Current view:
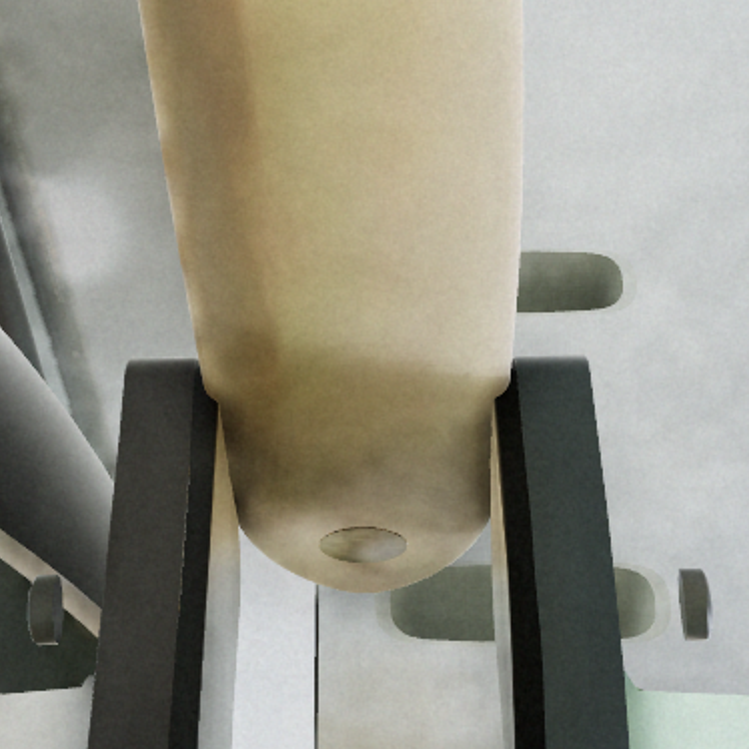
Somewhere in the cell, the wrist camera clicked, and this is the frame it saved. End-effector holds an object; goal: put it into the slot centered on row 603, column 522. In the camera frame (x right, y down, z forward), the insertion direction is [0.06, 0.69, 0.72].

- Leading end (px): (366, 559)
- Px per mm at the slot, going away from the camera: 10.9
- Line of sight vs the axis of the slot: 30.4°
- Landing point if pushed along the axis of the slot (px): (369, 639)
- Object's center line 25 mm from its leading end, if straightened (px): (359, 367)
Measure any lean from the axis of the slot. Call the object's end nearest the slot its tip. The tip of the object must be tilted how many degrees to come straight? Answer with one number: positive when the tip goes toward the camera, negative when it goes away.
+8.6°
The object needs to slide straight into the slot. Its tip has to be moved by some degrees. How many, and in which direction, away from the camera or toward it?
8.6 degrees, toward the camera.
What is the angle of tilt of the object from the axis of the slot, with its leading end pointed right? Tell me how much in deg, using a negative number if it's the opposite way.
0.6
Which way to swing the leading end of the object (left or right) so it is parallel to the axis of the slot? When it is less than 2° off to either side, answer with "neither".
neither
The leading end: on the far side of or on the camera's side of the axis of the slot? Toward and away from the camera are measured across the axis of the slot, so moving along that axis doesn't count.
Camera's side
